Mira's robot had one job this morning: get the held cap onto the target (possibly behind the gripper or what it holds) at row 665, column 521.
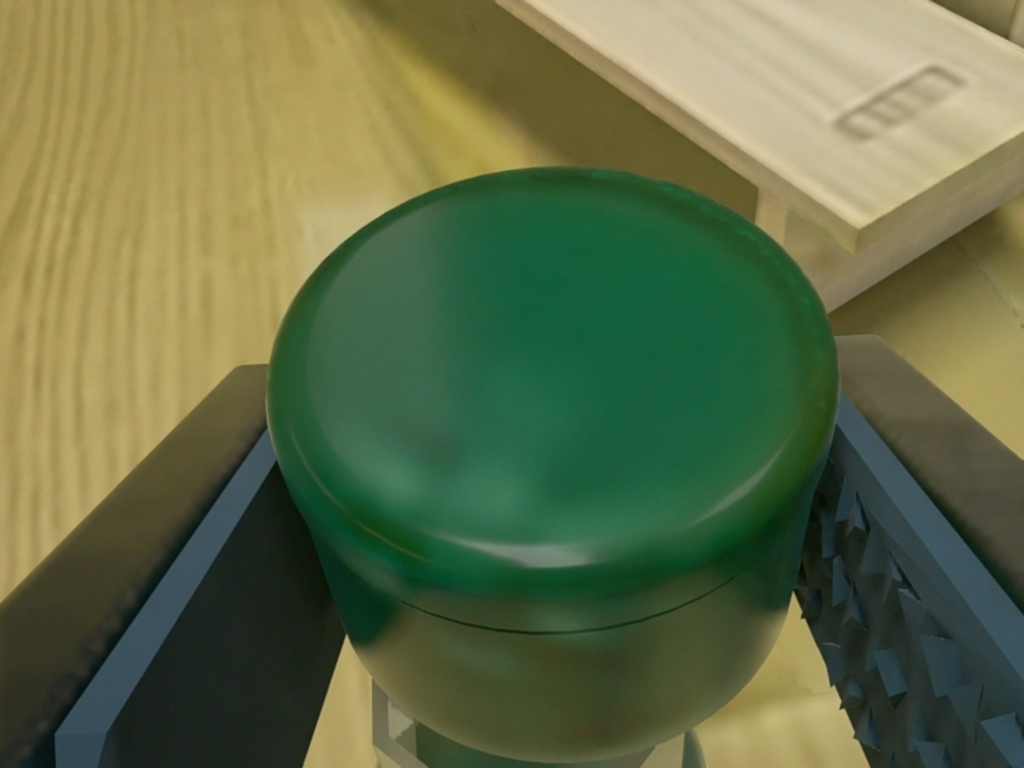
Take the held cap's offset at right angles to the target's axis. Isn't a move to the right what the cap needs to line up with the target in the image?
No
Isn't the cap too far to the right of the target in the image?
Yes
